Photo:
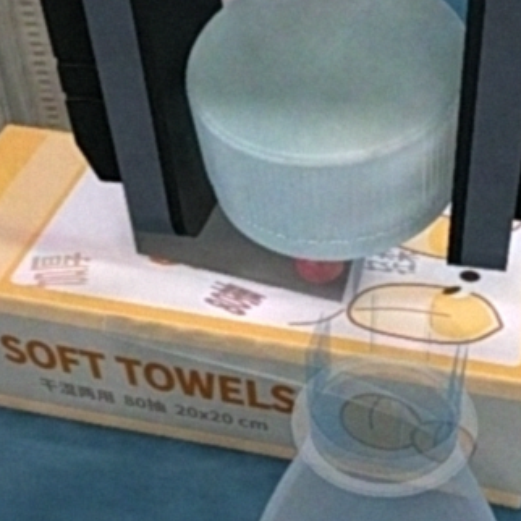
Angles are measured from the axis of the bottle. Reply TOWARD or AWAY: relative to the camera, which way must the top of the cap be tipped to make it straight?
AWAY
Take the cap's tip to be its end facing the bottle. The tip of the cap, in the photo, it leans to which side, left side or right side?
right
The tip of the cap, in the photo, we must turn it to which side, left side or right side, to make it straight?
left
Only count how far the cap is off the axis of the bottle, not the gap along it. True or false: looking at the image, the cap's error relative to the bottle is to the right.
False
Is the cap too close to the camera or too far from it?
Too close
